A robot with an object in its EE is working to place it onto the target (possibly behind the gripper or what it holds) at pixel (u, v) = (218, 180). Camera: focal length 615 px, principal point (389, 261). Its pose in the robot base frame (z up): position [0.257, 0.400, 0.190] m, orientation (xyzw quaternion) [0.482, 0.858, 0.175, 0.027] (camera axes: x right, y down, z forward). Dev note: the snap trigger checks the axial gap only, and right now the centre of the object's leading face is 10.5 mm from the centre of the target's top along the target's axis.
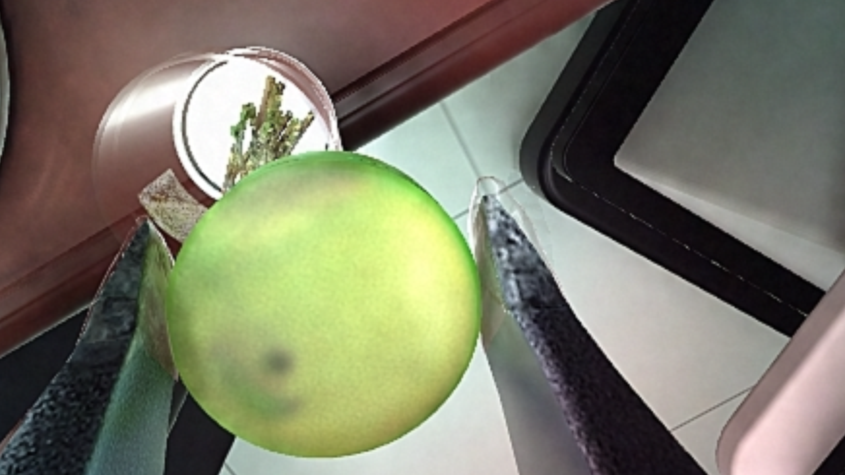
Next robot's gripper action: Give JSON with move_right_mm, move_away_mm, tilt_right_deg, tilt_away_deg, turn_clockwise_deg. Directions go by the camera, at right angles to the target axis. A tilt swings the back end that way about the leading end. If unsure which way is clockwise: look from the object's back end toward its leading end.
{"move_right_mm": -23.2, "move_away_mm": -13.1, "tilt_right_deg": 1, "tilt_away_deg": 4, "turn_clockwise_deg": 0}
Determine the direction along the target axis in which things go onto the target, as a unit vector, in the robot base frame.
[0.00, 0.00, -1.00]
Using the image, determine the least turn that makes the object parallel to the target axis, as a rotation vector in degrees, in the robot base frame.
[-2, 3, 0]
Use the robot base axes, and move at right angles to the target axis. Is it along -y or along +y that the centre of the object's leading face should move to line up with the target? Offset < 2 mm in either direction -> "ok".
-y
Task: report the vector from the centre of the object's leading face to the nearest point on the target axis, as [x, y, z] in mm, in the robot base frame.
[-4.9, -26.2, 0.0]
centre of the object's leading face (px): (328, 287)
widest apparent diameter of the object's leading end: 273 px
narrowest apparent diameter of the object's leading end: 257 px
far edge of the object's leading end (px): (302, 408)
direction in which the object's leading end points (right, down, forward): [-0.12, -0.26, 0.96]
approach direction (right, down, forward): [-0.12, -0.33, 0.94]
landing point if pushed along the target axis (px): (327, 268)
